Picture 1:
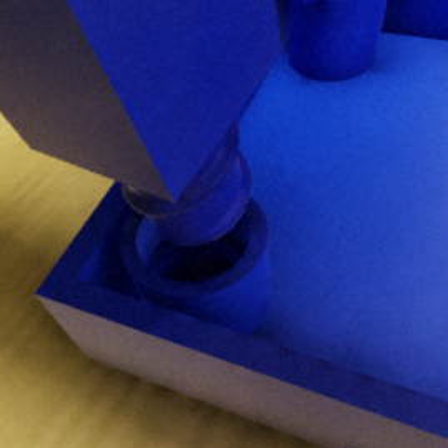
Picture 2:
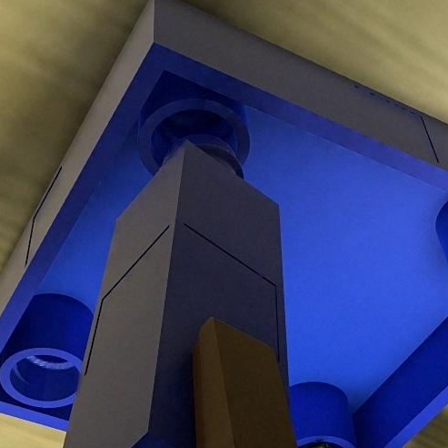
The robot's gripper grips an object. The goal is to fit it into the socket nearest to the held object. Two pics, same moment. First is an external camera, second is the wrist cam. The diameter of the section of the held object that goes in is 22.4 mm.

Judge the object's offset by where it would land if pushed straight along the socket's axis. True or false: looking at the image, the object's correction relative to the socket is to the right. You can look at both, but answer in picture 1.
False
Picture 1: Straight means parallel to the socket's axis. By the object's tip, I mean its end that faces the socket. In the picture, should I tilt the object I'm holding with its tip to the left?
Yes
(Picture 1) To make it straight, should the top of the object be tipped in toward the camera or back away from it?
It should be tipped 3 degrees back away from the camera.
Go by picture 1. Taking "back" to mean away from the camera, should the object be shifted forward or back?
forward
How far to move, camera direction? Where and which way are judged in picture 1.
2 mm toward the camera.
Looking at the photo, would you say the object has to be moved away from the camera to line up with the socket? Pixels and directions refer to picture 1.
No
